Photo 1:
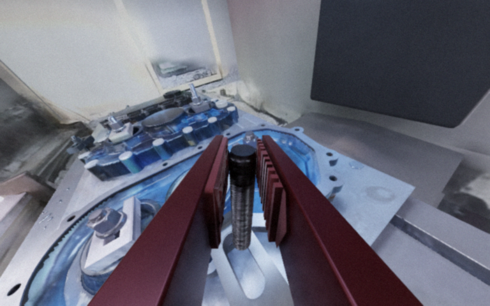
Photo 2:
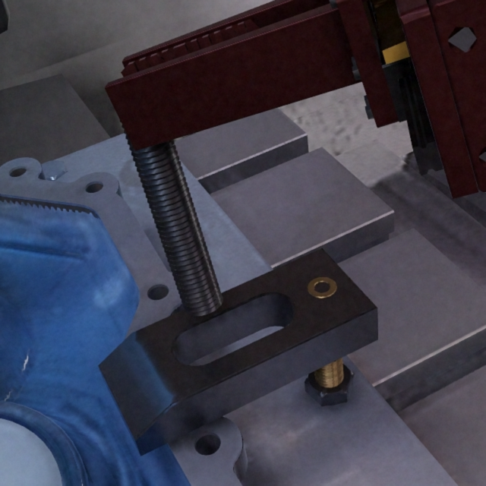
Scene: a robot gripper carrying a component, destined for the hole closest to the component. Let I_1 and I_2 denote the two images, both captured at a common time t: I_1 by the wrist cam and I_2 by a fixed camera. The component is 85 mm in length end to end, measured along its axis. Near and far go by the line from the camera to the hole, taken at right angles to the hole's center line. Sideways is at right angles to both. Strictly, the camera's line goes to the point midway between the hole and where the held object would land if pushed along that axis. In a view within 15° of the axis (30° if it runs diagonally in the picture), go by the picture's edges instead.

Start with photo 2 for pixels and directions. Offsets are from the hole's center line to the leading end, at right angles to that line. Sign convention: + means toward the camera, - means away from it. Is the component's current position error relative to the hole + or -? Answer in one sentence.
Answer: The error is -.

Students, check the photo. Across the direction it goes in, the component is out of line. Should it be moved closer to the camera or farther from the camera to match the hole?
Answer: Closer

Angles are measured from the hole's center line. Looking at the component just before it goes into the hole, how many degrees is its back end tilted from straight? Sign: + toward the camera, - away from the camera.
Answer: -12°

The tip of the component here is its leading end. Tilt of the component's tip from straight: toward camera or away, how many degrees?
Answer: Toward, 12°

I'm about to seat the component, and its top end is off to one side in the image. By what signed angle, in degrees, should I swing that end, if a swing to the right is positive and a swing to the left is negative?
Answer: 5°

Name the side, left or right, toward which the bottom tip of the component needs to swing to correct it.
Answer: left

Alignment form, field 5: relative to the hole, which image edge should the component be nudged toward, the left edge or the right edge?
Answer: Right edge

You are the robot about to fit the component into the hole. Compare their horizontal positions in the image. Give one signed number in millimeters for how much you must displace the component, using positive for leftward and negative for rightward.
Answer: -10 mm
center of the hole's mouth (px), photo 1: (241, 260)
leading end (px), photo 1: (241, 240)
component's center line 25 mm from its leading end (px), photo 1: (241, 221)
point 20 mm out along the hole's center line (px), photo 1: (236, 252)
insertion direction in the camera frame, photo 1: [0.17, 0.77, 0.61]
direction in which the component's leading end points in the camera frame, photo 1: [-0.02, 0.86, 0.51]
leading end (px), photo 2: (203, 303)
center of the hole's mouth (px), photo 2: (235, 327)
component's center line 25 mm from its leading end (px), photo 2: (185, 246)
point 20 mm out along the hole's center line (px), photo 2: (228, 289)
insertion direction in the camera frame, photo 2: [0.13, 0.74, 0.66]
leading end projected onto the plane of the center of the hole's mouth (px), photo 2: (208, 324)
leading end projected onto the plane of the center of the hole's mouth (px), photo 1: (243, 245)

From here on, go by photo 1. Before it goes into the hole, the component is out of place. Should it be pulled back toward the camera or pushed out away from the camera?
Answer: Pulled back

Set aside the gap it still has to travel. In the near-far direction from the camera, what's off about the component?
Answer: It's too far from the camera.
